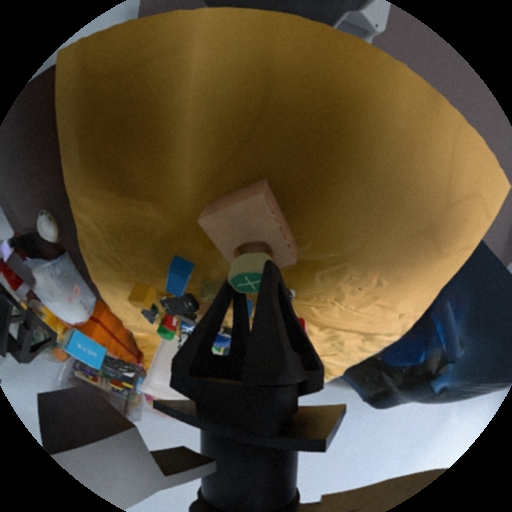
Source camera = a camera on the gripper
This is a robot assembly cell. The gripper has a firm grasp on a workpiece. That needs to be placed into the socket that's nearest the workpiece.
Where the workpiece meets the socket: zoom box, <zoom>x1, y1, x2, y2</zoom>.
<zoom>210, 210, 310, 310</zoom>
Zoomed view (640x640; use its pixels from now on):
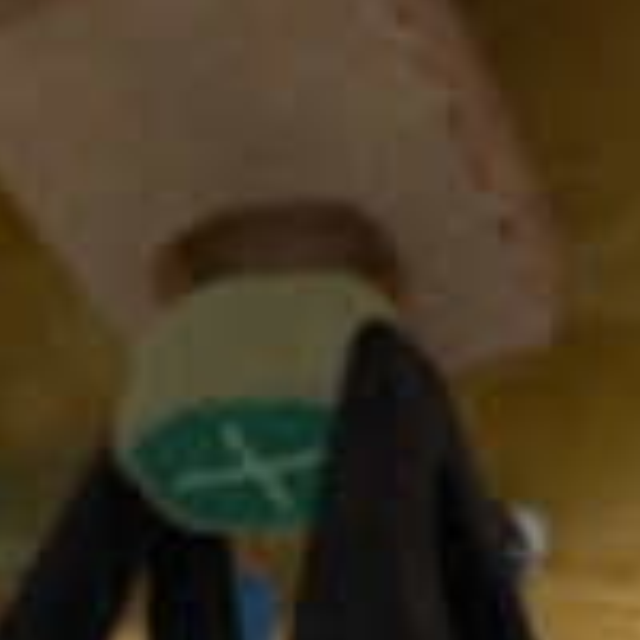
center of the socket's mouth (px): (275, 283)
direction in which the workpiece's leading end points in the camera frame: [0.14, -0.69, 0.71]
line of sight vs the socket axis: 44°
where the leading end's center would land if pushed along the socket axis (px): (293, 266)
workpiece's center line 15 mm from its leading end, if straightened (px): (262, 460)

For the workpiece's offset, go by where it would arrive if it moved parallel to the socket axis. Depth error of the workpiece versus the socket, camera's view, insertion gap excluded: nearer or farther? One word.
nearer

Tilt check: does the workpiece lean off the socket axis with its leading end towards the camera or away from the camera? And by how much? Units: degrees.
towards, 1°

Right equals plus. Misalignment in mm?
1.7 mm

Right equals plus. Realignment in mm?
-1.7 mm

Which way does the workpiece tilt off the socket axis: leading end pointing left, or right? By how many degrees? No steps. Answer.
right, 2°
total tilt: 2°
